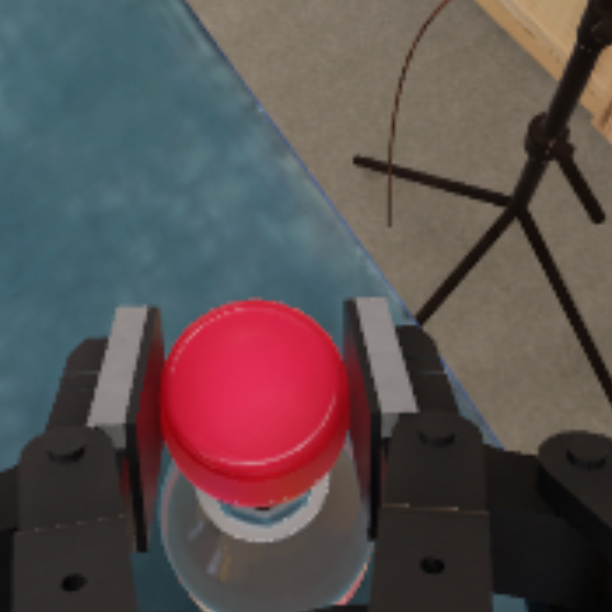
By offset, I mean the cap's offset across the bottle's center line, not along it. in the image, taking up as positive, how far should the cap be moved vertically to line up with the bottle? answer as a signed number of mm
+3.5 mm
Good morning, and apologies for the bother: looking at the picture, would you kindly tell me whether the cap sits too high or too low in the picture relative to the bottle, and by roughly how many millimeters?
Too low, by 3.5 mm
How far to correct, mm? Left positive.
1.4 mm
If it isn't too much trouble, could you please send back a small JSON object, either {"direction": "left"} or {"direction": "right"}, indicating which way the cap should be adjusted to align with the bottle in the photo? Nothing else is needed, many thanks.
{"direction": "left"}
